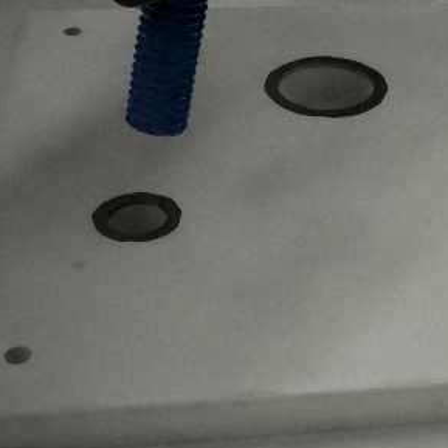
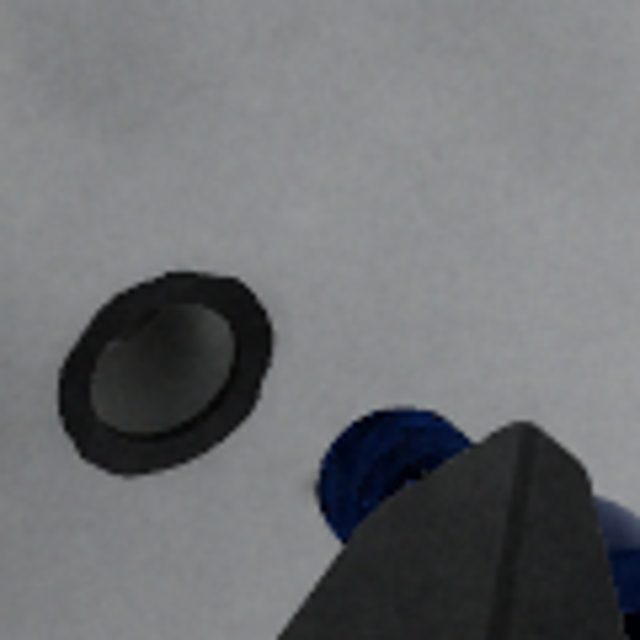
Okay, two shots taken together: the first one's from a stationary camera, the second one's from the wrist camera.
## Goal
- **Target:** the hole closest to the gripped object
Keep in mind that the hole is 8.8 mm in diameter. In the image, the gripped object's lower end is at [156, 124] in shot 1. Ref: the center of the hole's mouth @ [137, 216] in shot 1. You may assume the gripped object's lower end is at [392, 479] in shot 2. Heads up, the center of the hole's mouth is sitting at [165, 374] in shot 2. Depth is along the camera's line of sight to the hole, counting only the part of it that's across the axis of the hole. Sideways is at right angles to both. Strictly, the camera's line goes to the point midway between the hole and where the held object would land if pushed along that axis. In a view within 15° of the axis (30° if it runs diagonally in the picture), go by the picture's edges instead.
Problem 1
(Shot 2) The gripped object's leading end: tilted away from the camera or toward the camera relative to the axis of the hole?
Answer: away
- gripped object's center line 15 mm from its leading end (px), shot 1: [173, 21]
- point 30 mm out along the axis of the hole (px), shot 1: [115, 31]
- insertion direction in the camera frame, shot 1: [-0.06, 0.78, 0.62]
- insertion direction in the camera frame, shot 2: [-0.42, -0.46, 0.78]
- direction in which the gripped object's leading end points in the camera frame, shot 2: [-0.37, -0.24, 0.90]
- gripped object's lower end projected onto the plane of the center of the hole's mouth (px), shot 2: [252, 303]
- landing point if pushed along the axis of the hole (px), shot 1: [166, 232]
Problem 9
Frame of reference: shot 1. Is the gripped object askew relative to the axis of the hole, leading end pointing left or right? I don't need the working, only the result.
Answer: left
